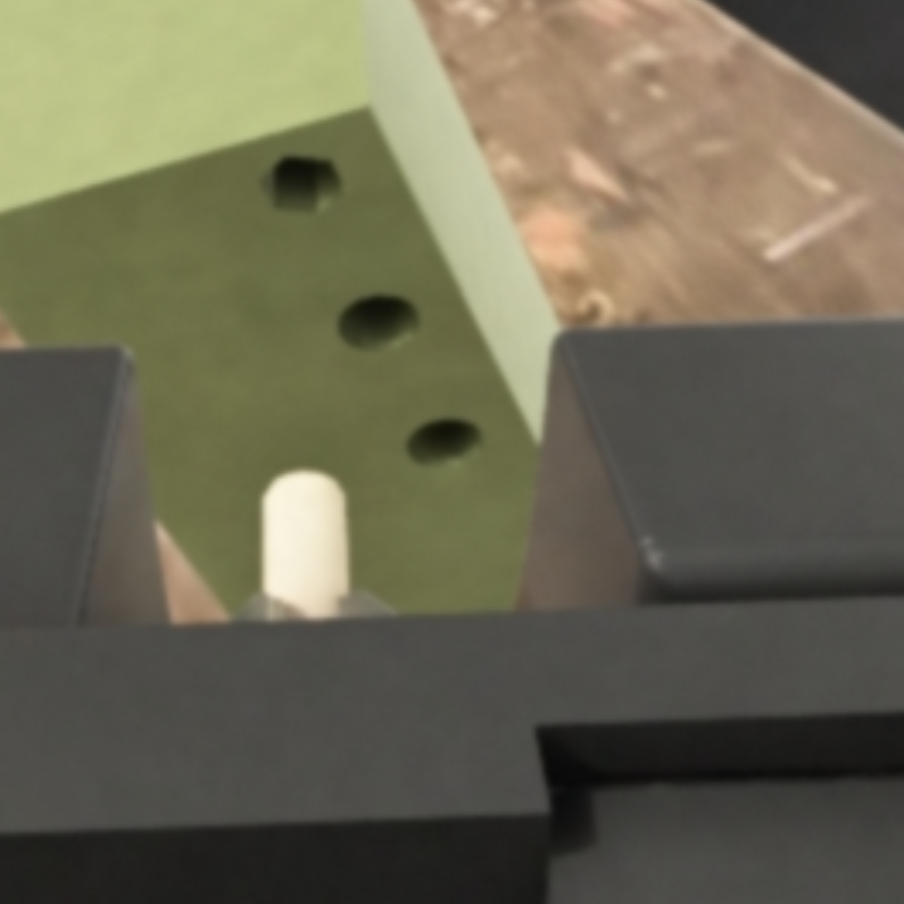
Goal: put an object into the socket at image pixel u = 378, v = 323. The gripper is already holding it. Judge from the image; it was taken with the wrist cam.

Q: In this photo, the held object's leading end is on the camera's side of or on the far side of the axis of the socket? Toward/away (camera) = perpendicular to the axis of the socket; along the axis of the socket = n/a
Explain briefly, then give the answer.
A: Leading end at (304, 481), socket at (378, 323)
Gap along the axis ≈ 15.1 mm
Pushed straight in, it lands at (300, 354)
Its miss has a component of 28.2 px away from the camera
Scale that way ≈ 5.78 px/mm
Offset = 28.2 / 5.78 = 4.9 mm
Answer: Far side
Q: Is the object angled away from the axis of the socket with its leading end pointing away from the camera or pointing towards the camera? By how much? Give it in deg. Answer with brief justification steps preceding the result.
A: Leading end at (304, 481)
10 mm back along its center line: (305, 589)
If it were straight, that would be at (306, 579)
The difference has a component of 12.3 px away from the camera
At about 5.7 px/mm, that's 12.3 / 5.7 = 2.2 mm
Its rear end leans asin(2.2 / 10) = 13° that way, so its leading end points towards the camera
Answer: Towards, 13°
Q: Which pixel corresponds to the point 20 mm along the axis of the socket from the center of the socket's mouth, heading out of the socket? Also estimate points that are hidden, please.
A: (392, 496)
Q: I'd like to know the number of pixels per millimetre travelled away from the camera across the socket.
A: 5.9
